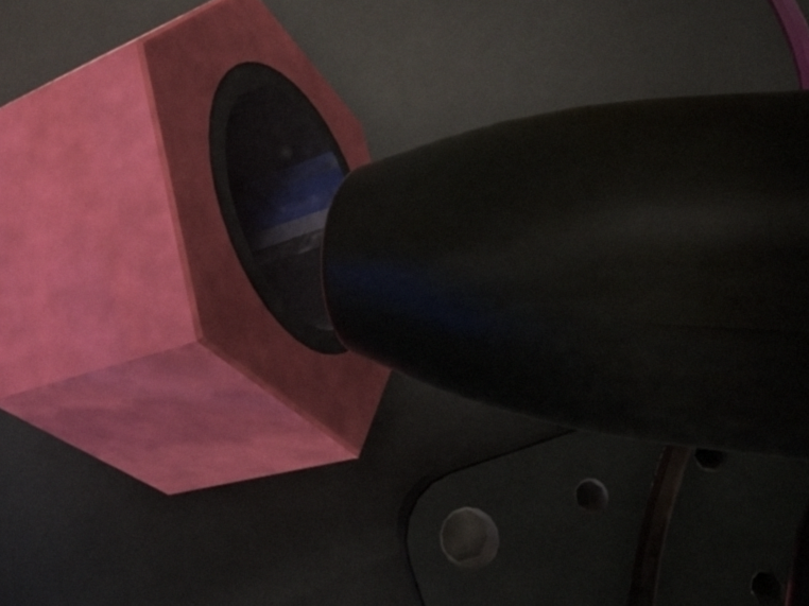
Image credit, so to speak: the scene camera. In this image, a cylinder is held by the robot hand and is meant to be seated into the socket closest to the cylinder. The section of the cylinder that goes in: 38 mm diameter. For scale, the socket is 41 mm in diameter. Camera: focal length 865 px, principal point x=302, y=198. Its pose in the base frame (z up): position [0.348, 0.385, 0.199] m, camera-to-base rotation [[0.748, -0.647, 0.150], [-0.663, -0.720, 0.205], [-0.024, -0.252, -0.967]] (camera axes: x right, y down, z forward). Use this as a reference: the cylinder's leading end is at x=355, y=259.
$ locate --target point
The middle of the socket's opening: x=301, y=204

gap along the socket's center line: 14 mm
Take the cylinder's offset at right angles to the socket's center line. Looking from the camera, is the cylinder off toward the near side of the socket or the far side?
Near side
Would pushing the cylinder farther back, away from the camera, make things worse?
No
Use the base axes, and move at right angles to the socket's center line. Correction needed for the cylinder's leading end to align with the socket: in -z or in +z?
-z
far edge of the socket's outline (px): x=350, y=192
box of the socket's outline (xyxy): [225, 85, 363, 328]
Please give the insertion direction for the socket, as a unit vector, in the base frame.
[-0.76, 0.43, -0.48]
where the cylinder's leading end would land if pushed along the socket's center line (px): x=269, y=286
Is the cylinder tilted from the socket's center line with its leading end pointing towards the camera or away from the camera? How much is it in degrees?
2° away
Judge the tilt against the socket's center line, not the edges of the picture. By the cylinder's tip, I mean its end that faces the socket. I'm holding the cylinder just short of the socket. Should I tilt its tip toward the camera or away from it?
Toward the camera.
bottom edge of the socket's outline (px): x=342, y=326
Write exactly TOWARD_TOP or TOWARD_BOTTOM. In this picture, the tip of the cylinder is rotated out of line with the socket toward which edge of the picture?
TOWARD_TOP
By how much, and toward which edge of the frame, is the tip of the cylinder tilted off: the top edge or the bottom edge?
17° toward the top edge
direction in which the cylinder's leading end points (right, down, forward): [-0.89, 0.00, 0.46]
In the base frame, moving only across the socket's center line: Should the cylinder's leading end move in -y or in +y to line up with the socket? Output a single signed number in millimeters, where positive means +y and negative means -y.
+9
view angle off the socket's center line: 64°
